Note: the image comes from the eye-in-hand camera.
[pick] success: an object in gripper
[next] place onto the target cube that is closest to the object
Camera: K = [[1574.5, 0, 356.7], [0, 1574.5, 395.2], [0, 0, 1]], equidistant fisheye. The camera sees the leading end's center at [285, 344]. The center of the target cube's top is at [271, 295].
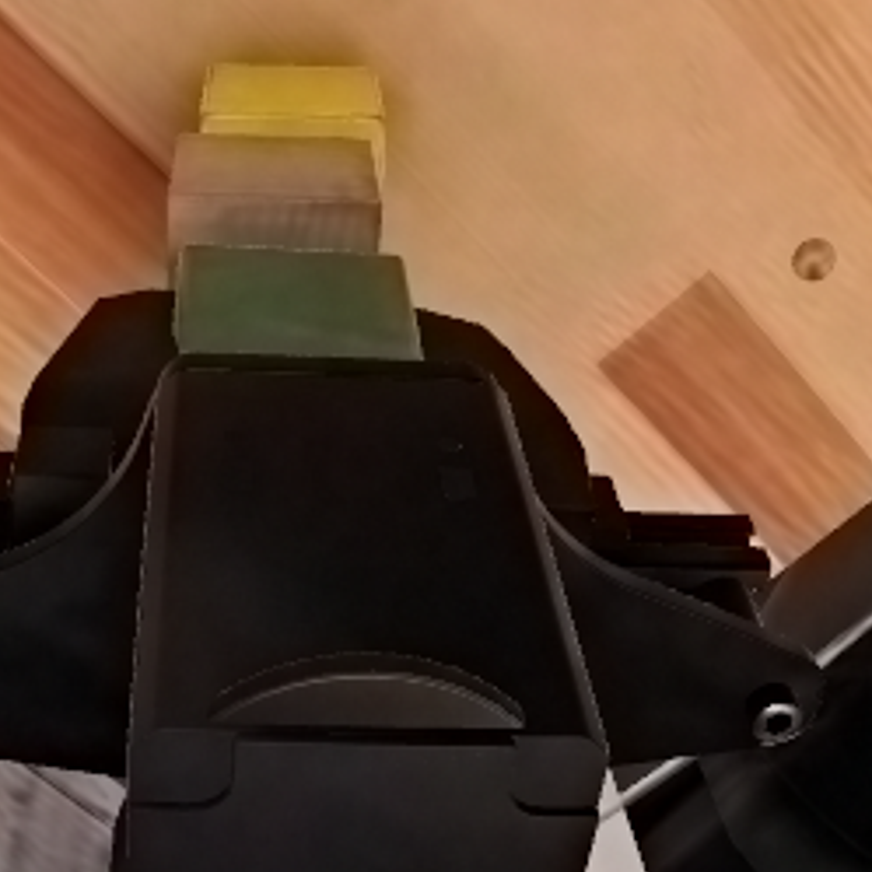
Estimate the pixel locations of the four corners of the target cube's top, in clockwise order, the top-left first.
[166, 195], [383, 203], [370, 391], [164, 384]
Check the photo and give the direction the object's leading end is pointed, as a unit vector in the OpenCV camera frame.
[-0.06, -0.53, 0.85]
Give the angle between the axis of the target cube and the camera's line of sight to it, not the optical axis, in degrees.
23.2°
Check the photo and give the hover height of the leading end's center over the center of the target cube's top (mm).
16.4 mm
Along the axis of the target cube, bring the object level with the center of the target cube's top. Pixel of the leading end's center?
[284, 295]
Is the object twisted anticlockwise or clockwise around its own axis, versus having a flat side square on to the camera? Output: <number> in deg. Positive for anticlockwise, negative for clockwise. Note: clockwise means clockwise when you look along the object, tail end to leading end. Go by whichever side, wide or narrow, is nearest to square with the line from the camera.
-6.0
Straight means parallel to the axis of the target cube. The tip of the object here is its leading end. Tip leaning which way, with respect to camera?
Toward the camera.
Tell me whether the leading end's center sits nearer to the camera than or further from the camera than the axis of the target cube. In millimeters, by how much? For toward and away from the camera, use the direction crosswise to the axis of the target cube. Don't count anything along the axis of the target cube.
nearer, 0.1 mm
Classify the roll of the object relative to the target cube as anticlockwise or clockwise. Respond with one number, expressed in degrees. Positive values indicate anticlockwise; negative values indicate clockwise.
-1.5
